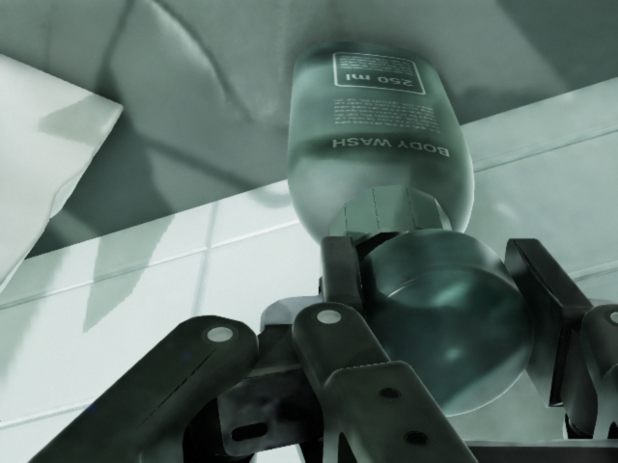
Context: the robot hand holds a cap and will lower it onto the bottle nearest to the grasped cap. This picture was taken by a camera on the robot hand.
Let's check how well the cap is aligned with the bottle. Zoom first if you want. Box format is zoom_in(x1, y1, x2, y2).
zoom_in(248, 50, 618, 420)
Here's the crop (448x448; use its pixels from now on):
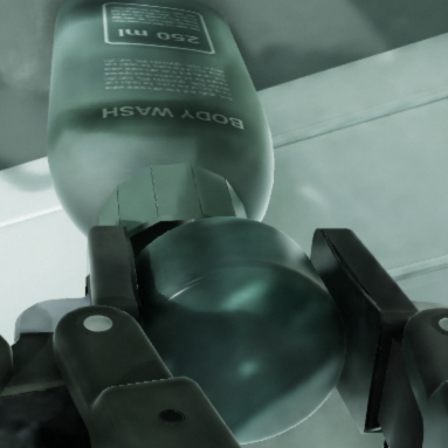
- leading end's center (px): [217, 298]
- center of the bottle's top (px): [179, 279]
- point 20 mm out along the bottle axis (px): [191, 344]
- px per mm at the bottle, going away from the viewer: 3.8
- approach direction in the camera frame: [-0.01, -0.55, 0.83]
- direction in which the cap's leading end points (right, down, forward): [-0.02, -0.38, 0.92]
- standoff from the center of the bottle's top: 11 mm
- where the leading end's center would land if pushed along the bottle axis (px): [209, 263]
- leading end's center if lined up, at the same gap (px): [186, 314]
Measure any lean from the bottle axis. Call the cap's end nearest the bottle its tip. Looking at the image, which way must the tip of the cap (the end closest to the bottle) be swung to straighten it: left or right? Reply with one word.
right
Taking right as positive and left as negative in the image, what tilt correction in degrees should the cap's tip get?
3°
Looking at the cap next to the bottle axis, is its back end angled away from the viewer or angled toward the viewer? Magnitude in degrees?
toward, 11 deg
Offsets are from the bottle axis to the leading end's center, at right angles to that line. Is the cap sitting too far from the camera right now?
No
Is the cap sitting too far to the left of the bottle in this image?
No
